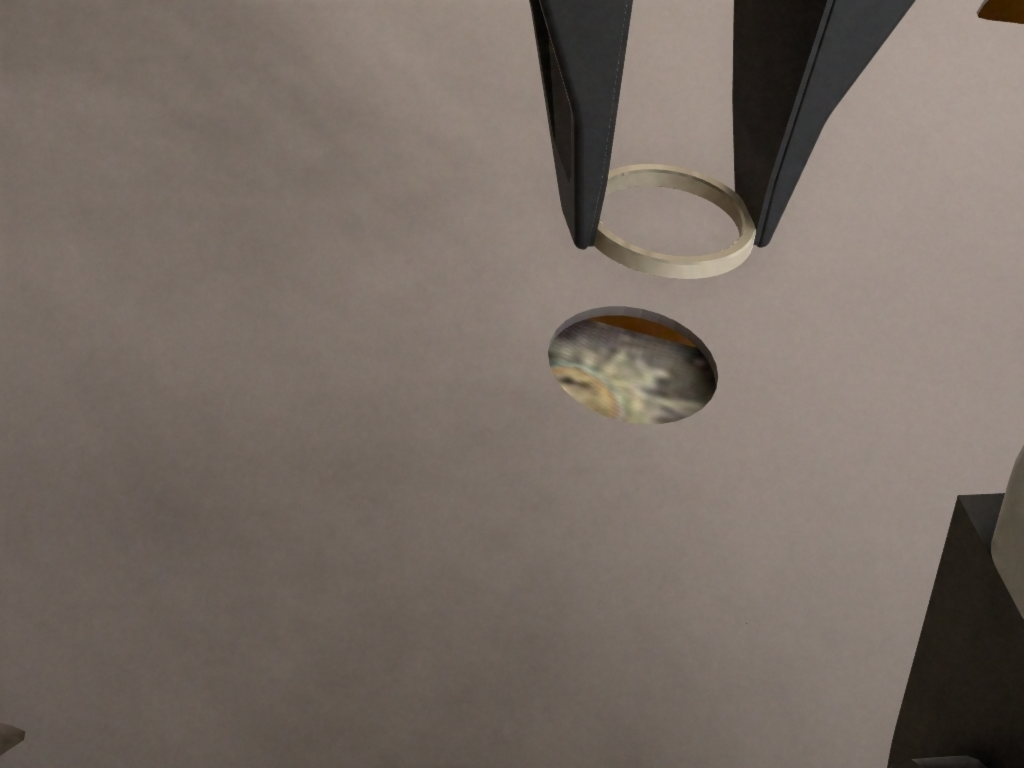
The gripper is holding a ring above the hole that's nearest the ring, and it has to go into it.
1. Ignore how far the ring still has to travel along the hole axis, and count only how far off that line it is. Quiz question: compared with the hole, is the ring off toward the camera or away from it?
Away from it
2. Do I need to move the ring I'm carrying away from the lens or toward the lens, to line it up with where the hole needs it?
I need to move it toward the lens.
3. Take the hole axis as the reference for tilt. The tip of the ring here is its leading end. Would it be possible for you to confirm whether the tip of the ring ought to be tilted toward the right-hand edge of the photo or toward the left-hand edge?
It ought to be tilted toward the left-hand edge.
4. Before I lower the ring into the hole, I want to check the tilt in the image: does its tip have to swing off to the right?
No
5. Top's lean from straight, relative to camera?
6° away from the camera.
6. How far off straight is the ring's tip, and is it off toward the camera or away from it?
6°, toward the camera
